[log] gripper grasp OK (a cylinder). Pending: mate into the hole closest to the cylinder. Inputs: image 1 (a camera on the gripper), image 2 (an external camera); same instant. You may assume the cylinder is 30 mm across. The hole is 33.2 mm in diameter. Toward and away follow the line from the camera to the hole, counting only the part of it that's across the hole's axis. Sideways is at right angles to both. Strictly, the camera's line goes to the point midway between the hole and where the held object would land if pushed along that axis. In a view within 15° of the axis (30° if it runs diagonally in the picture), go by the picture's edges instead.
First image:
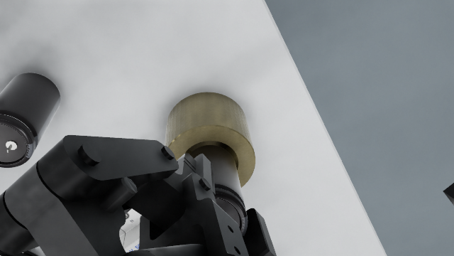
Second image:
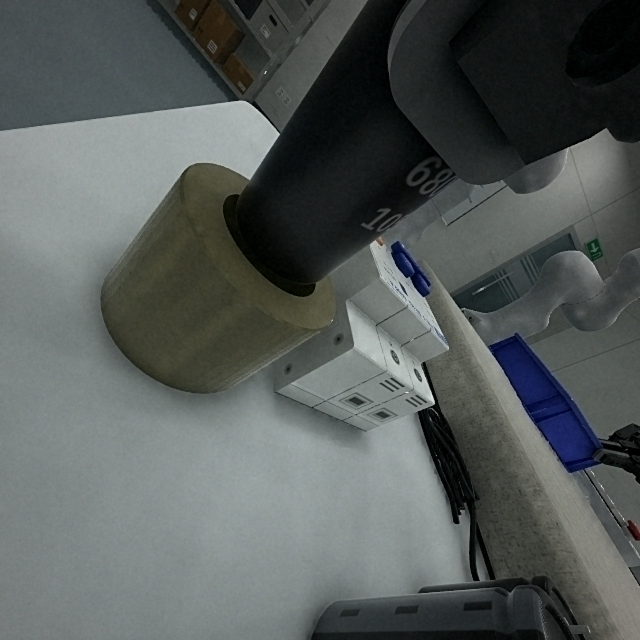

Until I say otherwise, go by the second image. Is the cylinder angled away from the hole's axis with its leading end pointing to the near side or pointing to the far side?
far side
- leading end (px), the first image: (209, 169)
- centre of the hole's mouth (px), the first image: (209, 164)
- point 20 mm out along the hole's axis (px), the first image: (211, 187)
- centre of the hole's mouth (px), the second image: (275, 245)
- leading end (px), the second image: (286, 236)
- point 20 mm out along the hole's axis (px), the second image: (330, 195)
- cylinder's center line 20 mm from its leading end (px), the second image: (336, 184)
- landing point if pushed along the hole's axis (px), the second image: (275, 246)
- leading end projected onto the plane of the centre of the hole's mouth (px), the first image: (209, 164)
